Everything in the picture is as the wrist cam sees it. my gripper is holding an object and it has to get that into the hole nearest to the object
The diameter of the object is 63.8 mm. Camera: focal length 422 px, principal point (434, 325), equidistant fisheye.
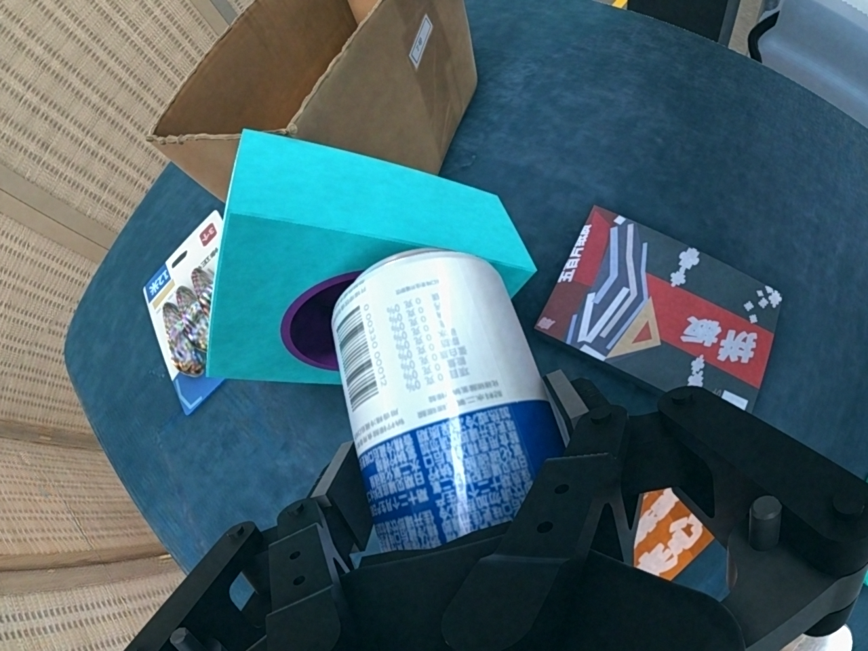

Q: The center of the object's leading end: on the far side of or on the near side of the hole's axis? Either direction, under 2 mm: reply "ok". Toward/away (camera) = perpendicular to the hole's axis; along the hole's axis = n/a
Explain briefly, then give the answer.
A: Leading end at (412, 287), hole at (366, 328)
Gap along the axis ≈ 10.8 mm
Pushed straight in, it lands at (406, 267)
Its miss has a component of 50.7 px to the near side
Scale that way ≈ 1.46 px/mm
Offset = 50.7 / 1.46 = 34.7 mm
So: Near side
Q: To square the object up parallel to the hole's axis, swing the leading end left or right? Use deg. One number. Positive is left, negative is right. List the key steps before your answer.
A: Leading end at (412, 287)
50 mm back along its center line: (449, 415)
If it were straight, that would be at (446, 409)
The difference has a component of 3.4 px right
At about 3.12 px/mm, that's 3.4 / 3.12 = 1.1 mm
Its rear end leans asin(1.1 / 50) = 1° that way, so its leading end points left
So: -1
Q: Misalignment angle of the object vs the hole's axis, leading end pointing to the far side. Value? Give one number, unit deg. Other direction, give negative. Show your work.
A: Leading end at (412, 287)
50 mm back along its center line: (449, 415)
If it were straight, that would be at (446, 409)
The difference has a component of 7.6 px to the far side
At about 1.14 px/mm, that's 7.6 / 1.14 = 6.7 mm
Its rear end leans asin(6.7 / 50) = 8° that way, so its leading end points to the near side
So: -8
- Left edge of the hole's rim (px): (293, 344)
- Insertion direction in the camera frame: [-0.24, -0.81, 0.54]
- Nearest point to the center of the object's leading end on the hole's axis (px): (369, 348)
